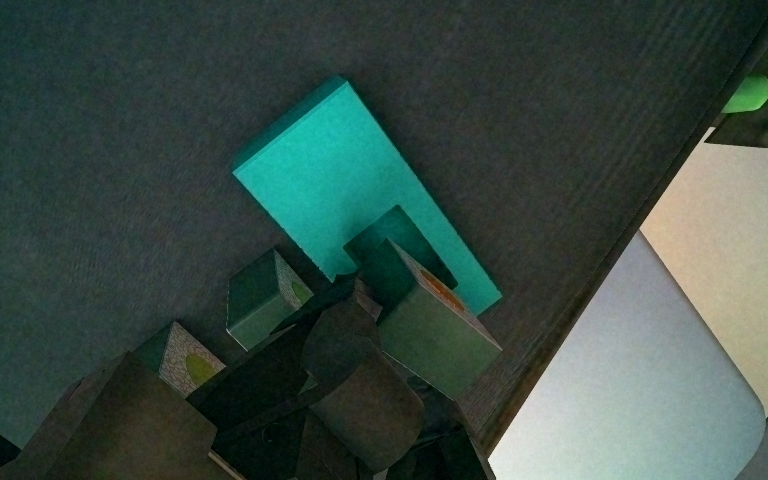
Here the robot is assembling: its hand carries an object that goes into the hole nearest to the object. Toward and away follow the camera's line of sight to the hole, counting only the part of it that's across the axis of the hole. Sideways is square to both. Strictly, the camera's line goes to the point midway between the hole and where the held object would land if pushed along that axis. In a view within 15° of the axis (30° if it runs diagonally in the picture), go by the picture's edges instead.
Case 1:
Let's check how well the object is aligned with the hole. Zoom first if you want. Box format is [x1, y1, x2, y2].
[310, 150, 600, 440]
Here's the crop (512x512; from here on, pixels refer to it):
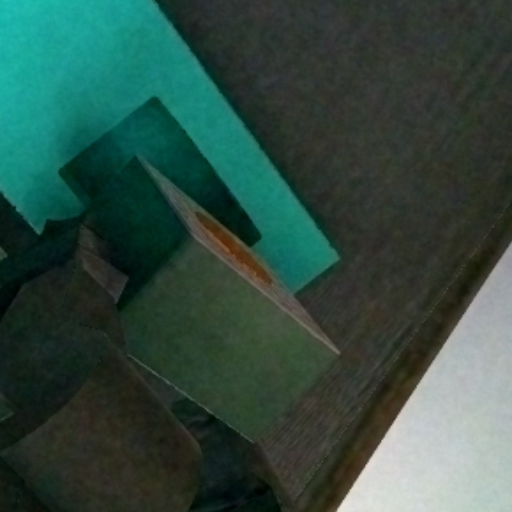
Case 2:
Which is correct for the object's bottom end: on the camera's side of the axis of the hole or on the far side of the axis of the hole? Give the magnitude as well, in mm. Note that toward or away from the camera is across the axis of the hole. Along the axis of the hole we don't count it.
Far side, 6.0 mm
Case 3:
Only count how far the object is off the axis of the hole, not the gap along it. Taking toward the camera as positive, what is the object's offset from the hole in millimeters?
-6.0 mm
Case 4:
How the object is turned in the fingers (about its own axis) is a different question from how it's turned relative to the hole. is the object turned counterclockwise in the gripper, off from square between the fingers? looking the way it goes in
yes
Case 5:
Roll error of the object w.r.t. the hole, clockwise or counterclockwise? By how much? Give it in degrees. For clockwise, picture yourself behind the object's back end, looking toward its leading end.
Counterclockwise, 11 degrees
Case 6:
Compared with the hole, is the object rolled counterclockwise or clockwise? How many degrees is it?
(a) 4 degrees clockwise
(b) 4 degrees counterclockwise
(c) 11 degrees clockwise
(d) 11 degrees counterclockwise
d
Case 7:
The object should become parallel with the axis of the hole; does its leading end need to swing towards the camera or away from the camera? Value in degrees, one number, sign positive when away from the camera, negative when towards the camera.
-1
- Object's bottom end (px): (165, 246)
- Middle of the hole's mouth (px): (164, 205)
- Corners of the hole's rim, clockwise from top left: (54, 172), (156, 93), (265, 236), (171, 307)
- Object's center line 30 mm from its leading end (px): (213, 324)
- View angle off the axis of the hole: 28 degrees
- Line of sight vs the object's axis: 30 degrees
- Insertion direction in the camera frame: [-0.22, -0.35, 0.91]
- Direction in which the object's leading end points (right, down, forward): [-0.23, -0.34, 0.91]
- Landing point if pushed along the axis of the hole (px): (161, 238)
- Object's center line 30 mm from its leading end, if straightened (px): (212, 326)
